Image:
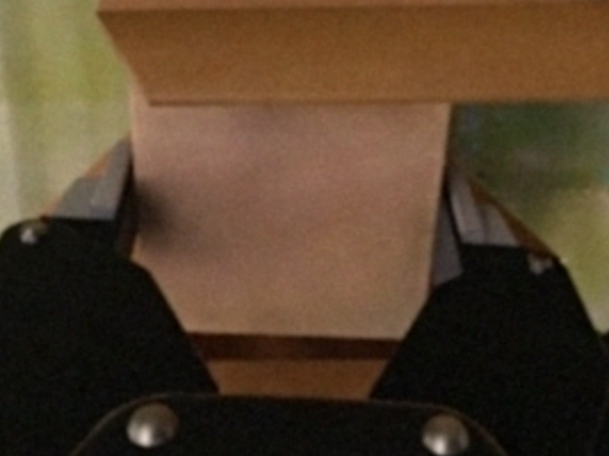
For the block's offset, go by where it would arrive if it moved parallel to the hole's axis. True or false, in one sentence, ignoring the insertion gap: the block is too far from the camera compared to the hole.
False, it is not too far from the camera.
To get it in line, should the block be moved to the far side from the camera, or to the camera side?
To the far side from the camera, 4.9 mm.
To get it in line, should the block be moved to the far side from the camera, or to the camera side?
To the far side from the camera, 4.9 mm.
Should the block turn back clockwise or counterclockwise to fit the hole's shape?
counterclockwise
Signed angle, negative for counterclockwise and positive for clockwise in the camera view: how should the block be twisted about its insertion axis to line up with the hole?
-3°
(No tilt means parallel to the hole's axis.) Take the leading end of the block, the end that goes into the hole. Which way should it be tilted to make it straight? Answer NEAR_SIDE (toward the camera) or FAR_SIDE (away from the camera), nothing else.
FAR_SIDE
